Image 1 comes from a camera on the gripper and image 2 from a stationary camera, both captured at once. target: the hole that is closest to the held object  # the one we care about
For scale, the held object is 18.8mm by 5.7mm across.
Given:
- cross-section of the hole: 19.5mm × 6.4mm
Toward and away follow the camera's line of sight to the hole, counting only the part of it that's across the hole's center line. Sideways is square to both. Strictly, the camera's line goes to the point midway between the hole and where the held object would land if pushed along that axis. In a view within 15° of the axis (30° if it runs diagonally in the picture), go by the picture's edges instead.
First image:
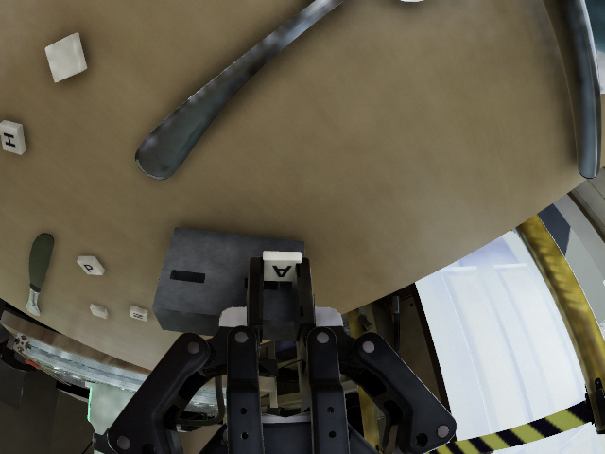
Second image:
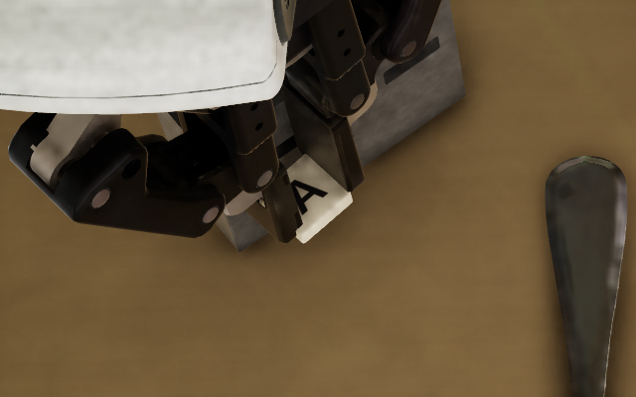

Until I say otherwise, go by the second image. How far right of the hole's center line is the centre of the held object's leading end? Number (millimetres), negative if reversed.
-9.1

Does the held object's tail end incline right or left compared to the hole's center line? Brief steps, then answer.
Leading end at (282, 178)
10 mm back along its center line: (306, 199)
If it were straight, that would be at (303, 202)
The difference has a component of 4.0 px right
At about 3.62 px/mm, that's 4.0 / 3.62 = 1.1 mm
Its tail end leans asin(1.1 / 10) = 6° that way, so its leading end points left
Final answer: Right
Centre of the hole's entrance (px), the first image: (261, 284)
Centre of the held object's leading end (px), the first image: (280, 277)
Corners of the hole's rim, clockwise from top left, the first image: (244, 277), (279, 280), (279, 290), (243, 287)
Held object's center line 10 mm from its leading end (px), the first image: (281, 266)
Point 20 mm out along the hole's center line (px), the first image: (266, 262)
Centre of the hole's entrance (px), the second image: (294, 141)
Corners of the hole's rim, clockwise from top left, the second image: (264, 155), (320, 116), (324, 127), (268, 166)
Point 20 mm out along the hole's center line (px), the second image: (335, 188)
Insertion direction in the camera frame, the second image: [-0.57, -0.67, 0.48]
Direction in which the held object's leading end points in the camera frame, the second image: [-0.66, -0.60, 0.45]
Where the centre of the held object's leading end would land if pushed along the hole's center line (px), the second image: (268, 161)
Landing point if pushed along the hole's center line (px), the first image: (278, 284)
